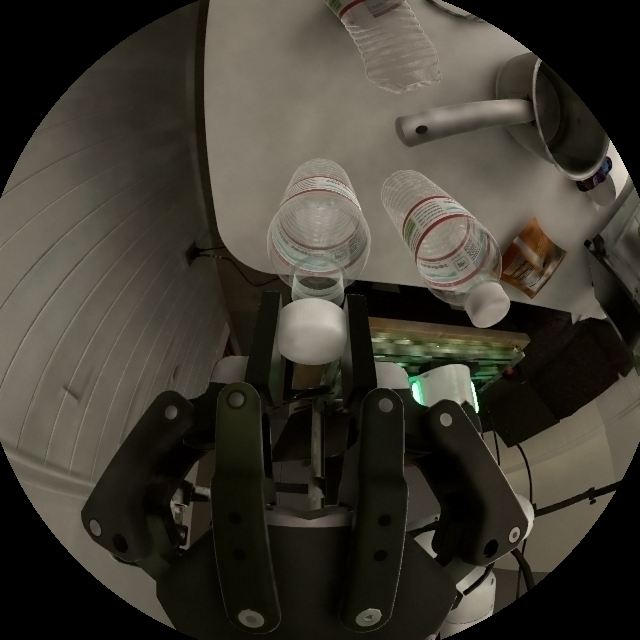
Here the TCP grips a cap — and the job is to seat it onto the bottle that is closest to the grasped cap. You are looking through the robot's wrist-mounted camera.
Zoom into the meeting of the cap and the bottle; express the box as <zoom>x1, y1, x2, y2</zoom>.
<zoom>210, 220, 370, 380</zoom>
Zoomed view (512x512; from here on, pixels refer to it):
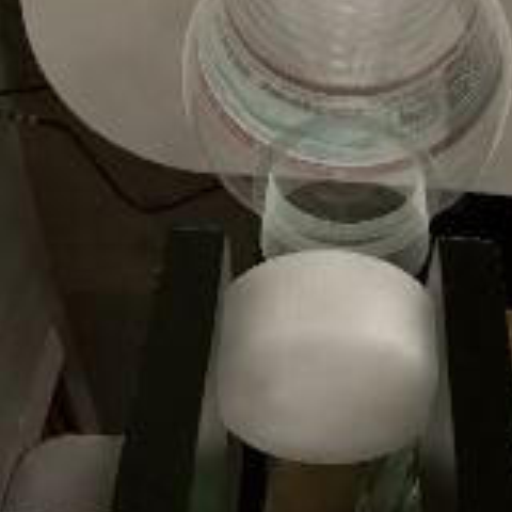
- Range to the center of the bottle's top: 11.5 cm
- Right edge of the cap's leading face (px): [439, 335]
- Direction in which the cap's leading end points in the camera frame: [0.00, -0.75, 0.67]
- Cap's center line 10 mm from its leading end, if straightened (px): [324, 398]
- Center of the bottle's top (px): [345, 195]
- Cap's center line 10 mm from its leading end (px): [325, 398]
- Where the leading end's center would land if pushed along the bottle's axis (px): [334, 185]
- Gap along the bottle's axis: 29.0 mm
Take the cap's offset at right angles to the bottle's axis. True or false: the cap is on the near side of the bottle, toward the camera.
True
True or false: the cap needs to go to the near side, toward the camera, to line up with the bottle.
False
